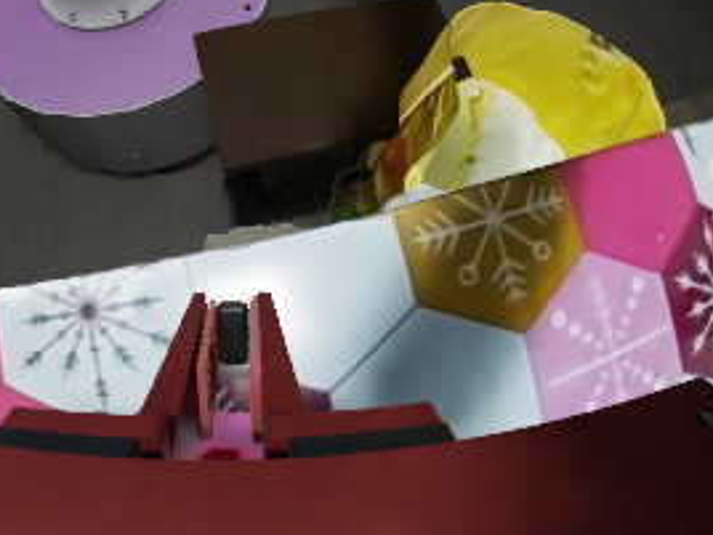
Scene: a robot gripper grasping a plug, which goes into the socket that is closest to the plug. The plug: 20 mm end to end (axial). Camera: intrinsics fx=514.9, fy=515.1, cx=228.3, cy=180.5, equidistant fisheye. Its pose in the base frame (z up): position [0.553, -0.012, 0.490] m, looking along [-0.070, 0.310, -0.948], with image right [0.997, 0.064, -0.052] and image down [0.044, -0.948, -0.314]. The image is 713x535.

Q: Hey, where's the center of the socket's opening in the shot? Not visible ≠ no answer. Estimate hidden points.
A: (223, 457)
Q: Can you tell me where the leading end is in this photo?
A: (234, 363)
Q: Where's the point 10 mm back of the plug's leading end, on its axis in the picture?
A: (233, 333)
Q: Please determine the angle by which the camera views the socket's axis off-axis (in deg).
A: 53.6 degrees
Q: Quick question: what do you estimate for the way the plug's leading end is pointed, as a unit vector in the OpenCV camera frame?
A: [0.04, 0.99, 0.11]
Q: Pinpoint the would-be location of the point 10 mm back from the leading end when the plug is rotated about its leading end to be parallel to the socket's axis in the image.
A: (233, 332)
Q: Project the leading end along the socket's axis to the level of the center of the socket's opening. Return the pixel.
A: (238, 463)
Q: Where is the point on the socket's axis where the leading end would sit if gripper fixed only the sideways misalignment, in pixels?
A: (217, 359)
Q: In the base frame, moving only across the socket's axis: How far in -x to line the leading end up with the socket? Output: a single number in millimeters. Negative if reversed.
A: 5.2
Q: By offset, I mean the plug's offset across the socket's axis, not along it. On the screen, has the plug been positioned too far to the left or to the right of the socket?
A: It has been positioned too far to the right.
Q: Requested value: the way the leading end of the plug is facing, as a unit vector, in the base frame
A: [0.08, -0.90, -0.42]
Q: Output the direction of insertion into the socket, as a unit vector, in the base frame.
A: [0.08, -0.91, -0.41]
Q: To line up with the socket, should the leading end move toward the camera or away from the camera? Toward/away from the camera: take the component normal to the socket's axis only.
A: away
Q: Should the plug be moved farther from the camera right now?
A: Yes
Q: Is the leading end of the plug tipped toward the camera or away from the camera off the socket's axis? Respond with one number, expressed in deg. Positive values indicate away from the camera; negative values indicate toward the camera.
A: 0.8
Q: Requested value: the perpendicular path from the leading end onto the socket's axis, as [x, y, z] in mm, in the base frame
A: [-5.2, 0.8, -2.9]
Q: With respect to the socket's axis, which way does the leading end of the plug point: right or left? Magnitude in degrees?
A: 0.0 degrees
